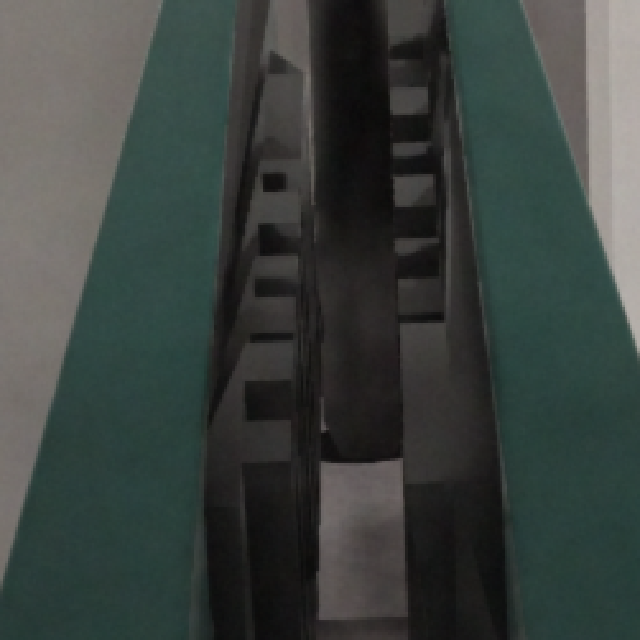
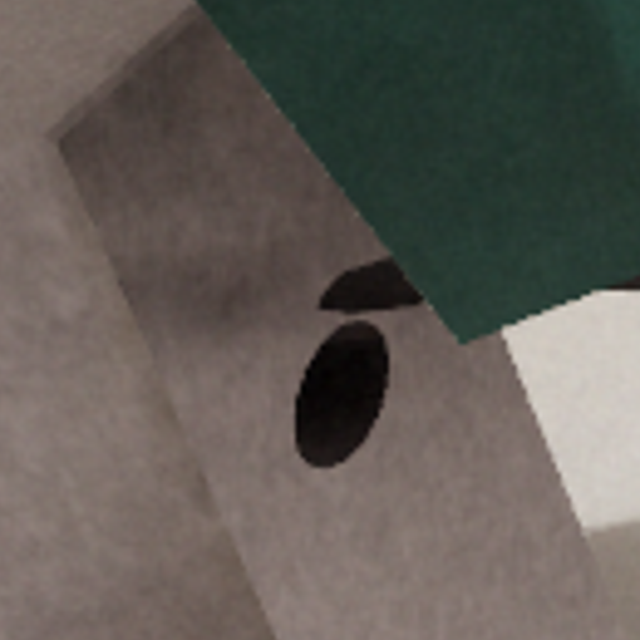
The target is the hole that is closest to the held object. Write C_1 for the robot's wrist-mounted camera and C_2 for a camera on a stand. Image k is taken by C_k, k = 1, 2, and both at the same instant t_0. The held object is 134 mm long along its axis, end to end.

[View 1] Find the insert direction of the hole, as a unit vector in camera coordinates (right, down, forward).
[0.04, 0.97, 0.25]
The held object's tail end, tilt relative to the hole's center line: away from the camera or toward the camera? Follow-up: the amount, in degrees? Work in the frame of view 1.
toward, 1 deg
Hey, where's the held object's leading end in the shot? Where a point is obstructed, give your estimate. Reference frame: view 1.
(368, 454)
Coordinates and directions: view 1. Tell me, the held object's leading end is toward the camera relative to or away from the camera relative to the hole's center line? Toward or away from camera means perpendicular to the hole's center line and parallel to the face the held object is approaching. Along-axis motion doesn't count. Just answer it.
toward
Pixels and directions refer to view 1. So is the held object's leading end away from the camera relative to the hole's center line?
no
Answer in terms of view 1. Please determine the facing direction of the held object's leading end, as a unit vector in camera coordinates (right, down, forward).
[0.03, 0.96, 0.27]
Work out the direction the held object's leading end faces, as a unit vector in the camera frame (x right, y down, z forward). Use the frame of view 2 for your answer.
[-0.91, 0.11, 0.39]
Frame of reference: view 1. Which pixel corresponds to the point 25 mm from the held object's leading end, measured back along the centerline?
(352, 110)
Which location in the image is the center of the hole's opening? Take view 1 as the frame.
(370, 442)
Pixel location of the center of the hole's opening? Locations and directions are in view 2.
(342, 393)
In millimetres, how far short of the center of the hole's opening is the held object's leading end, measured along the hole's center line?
2.4 mm
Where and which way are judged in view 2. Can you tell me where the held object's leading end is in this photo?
(334, 289)
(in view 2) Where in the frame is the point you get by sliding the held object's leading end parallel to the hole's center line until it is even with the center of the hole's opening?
(298, 293)
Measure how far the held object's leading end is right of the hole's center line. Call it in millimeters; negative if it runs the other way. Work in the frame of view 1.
-0.2
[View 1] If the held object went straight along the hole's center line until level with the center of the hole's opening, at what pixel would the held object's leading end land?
(370, 485)
